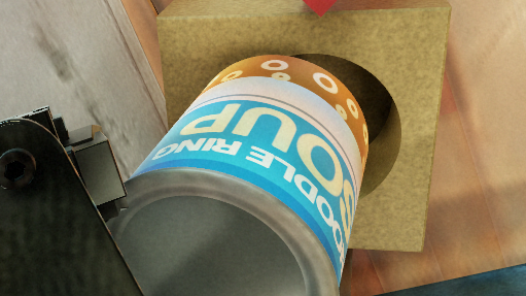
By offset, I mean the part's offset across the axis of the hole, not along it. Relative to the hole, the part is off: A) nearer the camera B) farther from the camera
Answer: A
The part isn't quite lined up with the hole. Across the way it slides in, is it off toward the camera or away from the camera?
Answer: toward
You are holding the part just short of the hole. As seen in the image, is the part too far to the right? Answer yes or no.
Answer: No
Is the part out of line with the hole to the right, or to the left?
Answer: left
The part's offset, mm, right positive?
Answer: -11.6 mm
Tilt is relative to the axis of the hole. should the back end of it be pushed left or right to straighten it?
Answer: right
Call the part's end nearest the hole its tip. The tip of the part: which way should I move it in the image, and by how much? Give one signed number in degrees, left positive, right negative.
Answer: 8°
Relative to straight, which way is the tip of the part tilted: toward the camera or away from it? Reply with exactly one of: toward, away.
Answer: toward
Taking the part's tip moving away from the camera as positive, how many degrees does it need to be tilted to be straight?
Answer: 3°
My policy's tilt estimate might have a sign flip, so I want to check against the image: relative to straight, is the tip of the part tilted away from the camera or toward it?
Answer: The tip is tilted toward the camera.
